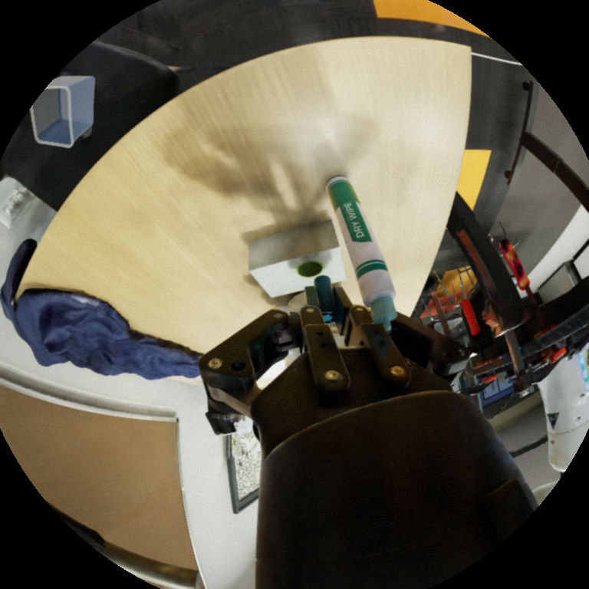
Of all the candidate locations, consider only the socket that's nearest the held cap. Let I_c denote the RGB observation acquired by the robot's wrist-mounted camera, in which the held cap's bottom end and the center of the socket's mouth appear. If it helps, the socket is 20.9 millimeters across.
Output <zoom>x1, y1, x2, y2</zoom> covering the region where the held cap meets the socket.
<zoom>260, 230, 360, 330</zoom>
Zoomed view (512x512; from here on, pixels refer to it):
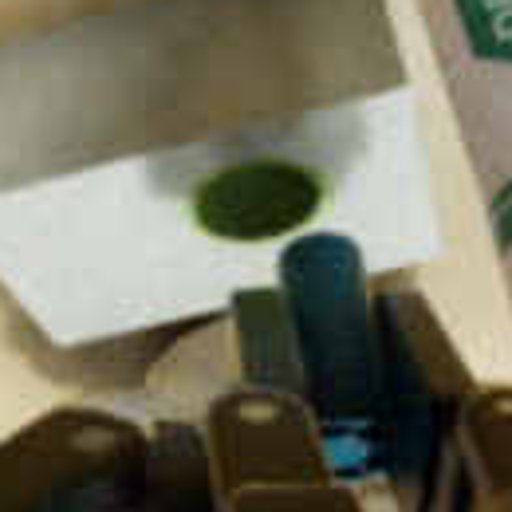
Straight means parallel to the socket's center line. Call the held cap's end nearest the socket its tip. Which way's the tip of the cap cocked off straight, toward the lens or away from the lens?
Away
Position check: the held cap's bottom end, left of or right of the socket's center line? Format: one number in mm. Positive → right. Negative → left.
8
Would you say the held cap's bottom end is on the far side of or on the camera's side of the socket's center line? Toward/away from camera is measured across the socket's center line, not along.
far side
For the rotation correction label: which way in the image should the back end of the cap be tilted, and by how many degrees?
Right, 5°
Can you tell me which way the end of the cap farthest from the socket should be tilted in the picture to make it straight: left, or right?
Right
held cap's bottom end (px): [320, 258]
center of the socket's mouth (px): [257, 204]
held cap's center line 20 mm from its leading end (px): [328, 364]
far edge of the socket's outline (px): [264, 238]
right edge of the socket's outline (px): [320, 192]
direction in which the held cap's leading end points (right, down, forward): [0.01, -0.81, 0.58]
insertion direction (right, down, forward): [-0.09, -0.87, 0.49]
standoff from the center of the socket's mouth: 11 mm
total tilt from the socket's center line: 8°
